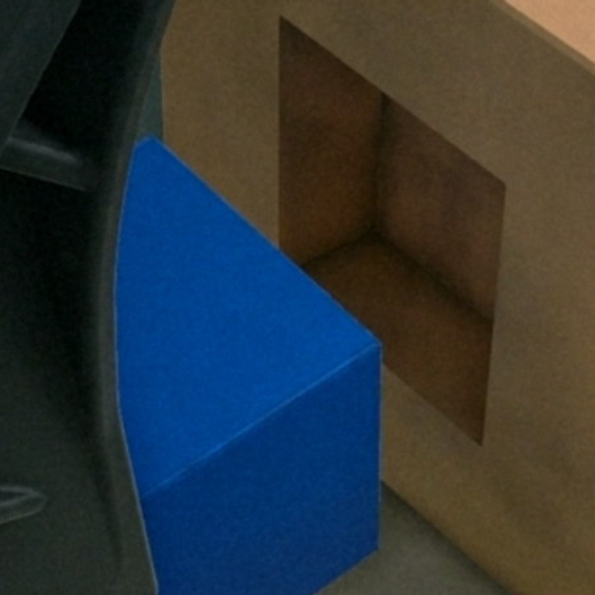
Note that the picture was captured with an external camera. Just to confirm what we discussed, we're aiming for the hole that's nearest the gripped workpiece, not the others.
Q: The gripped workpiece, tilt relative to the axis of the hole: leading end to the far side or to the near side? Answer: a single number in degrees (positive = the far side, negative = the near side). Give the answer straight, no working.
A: -5
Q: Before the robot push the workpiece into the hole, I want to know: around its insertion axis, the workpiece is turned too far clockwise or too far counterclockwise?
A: Too far clockwise
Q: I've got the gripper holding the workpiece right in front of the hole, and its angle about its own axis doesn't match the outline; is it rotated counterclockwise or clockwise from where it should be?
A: It's rotated 6° clockwise from where it should be.
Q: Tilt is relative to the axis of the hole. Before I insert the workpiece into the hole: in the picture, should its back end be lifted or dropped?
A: Lifted
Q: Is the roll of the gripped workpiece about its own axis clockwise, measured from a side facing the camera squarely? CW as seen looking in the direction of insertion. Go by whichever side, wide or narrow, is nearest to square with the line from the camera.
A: No
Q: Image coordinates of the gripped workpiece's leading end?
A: (269, 347)
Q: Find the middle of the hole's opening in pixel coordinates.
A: (382, 234)
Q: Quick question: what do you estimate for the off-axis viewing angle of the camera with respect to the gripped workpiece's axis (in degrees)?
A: 68
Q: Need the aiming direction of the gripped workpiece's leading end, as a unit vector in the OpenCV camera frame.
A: [0.70, -0.51, 0.49]
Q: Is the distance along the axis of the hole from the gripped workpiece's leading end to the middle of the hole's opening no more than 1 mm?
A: No
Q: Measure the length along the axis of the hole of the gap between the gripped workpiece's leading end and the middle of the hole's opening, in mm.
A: 22.2
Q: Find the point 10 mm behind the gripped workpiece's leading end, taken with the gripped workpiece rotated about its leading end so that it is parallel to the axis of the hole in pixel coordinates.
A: (204, 379)
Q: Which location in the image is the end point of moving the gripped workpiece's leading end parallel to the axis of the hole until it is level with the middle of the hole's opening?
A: (401, 282)
